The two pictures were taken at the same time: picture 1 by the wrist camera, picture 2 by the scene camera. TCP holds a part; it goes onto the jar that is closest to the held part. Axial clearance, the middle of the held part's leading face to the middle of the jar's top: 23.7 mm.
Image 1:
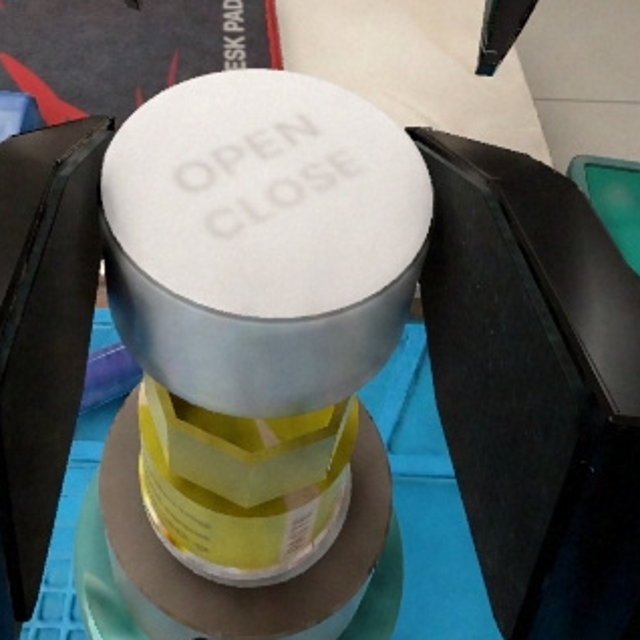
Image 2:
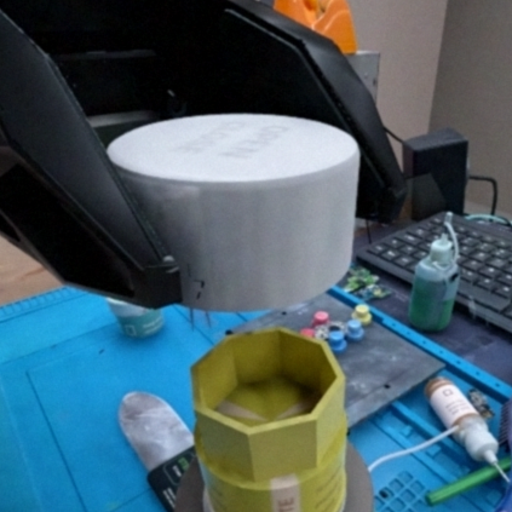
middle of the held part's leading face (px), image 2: (246, 252)
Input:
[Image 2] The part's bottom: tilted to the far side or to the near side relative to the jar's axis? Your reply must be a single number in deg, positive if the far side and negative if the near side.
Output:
+2
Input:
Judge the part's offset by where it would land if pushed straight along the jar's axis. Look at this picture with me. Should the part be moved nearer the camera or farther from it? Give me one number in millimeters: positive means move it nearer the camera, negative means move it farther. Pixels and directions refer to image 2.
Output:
+3.5 mm
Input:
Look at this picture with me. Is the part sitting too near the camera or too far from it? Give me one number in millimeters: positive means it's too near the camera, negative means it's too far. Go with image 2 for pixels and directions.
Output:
-3.5 mm
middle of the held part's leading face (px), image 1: (257, 275)
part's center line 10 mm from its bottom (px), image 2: (241, 191)
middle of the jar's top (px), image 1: (252, 352)
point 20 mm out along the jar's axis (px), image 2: (257, 281)
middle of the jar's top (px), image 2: (266, 372)
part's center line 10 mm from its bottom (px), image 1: (262, 219)
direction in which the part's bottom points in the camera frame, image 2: [-0.02, 0.78, 0.63]
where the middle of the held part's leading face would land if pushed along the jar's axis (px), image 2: (258, 361)
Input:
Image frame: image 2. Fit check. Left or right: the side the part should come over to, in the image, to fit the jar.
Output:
Right
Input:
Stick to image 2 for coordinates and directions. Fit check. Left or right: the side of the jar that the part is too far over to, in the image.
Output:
Left
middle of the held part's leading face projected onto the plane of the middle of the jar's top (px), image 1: (248, 377)
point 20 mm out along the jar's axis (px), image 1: (260, 268)
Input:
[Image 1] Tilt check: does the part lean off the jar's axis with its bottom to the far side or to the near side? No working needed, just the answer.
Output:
near side
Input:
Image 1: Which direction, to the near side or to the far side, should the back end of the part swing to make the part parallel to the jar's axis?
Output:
near side
